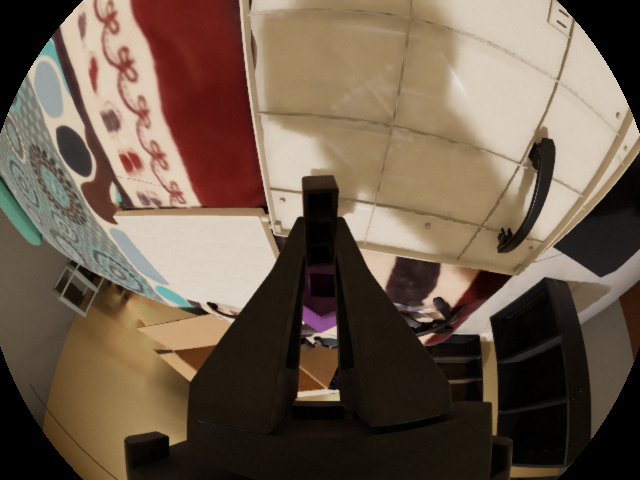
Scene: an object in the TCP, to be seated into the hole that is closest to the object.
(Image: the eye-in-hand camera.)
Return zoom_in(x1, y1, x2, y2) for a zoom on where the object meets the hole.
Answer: zoom_in(190, 140, 370, 320)
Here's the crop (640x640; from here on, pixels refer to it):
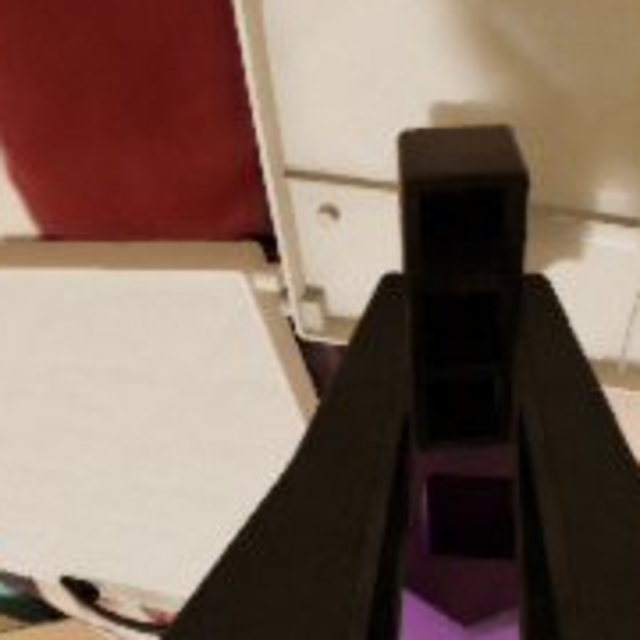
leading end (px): [458, 420]
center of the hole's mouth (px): [474, 515]
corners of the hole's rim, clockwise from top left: [425, 472], [529, 479], [526, 560], [416, 553]
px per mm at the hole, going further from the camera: 5.2
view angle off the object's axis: 43.0°
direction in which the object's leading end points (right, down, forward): [-0.01, 0.74, 0.68]
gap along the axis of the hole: 25.7 mm
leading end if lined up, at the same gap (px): [476, 430]
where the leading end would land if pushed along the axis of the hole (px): [459, 506]

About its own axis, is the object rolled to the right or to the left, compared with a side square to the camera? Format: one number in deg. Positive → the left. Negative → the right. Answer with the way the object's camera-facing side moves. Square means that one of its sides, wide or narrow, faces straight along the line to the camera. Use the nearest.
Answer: -6.6

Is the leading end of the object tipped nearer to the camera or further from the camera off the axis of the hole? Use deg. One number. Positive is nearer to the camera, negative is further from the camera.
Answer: 8.1

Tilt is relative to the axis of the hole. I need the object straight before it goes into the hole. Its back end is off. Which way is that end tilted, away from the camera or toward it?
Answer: Away from the camera.

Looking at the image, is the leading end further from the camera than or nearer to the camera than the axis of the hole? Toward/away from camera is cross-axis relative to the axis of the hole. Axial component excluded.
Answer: further

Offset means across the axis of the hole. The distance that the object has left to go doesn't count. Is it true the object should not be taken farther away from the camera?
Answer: Yes

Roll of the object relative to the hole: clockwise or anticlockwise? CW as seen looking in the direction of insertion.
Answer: anticlockwise
